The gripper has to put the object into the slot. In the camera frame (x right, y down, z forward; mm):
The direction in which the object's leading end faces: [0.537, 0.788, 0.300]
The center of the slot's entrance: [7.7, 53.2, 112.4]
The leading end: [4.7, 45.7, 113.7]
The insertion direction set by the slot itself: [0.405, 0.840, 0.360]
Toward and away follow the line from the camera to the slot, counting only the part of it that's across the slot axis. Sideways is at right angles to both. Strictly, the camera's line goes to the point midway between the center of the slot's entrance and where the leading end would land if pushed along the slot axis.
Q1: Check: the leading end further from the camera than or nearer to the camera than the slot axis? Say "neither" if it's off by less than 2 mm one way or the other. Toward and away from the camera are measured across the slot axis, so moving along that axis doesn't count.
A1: Further

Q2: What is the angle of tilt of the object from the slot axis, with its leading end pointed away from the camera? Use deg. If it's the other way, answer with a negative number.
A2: -5

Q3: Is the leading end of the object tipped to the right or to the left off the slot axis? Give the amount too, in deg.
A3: 7 degrees right
